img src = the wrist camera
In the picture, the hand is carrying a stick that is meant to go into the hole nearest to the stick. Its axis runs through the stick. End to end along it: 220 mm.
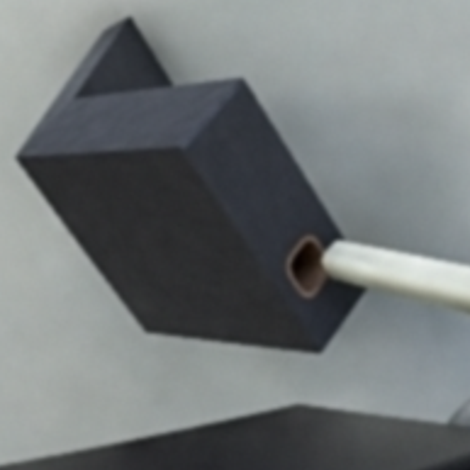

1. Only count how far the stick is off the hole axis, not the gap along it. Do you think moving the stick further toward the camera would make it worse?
No
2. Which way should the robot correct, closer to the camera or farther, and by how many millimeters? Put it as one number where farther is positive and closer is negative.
-3 mm
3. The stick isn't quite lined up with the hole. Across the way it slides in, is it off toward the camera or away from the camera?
away
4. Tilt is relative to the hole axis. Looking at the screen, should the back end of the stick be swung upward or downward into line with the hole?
upward
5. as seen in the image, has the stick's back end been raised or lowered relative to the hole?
it's been lowered.
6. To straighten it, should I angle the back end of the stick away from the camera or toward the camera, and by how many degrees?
Away from the camera, 9 degrees
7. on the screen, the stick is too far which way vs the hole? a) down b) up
b
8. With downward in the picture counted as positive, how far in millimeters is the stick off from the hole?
-1 mm
